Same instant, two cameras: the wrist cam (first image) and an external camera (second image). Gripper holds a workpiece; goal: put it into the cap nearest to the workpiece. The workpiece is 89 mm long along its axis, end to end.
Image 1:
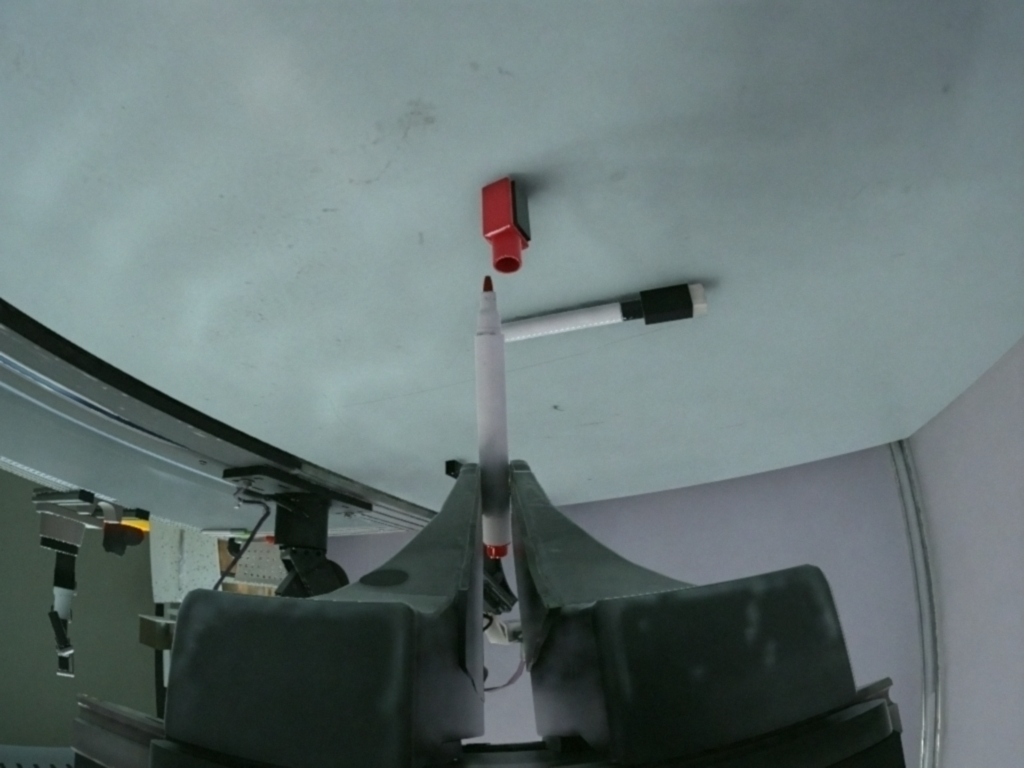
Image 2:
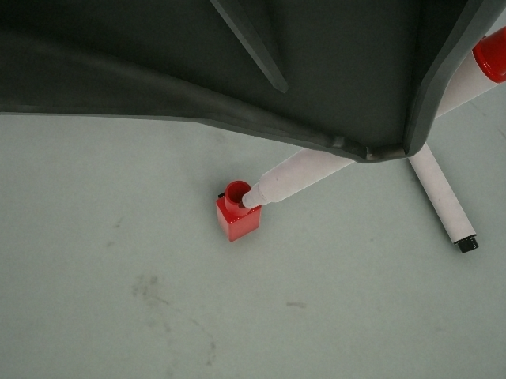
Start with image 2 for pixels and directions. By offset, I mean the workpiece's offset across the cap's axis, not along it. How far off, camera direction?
6.2 mm too close to the camera.

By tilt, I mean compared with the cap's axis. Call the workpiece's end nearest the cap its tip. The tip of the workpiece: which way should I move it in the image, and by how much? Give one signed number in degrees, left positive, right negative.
-30°
